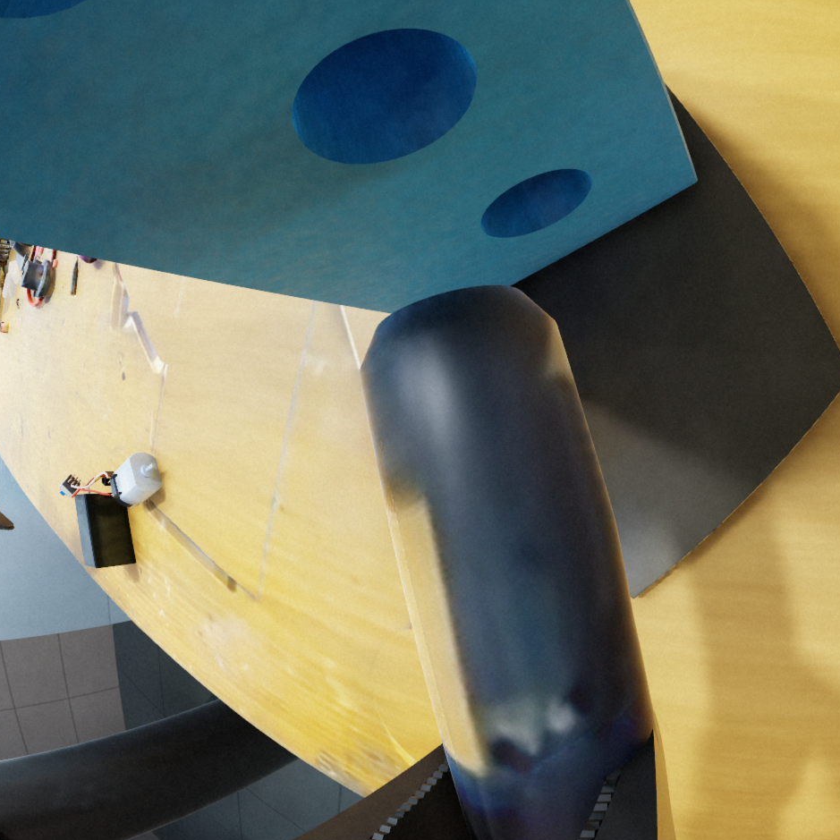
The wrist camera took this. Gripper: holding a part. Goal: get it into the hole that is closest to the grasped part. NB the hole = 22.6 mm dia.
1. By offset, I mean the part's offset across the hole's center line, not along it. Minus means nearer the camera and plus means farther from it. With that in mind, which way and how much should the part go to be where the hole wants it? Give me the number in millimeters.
-5.6 mm
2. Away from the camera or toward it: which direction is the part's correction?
Toward the camera.
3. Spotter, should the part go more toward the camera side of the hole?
Yes
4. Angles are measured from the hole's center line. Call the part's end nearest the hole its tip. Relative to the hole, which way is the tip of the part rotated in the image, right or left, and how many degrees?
Right, 5 degrees
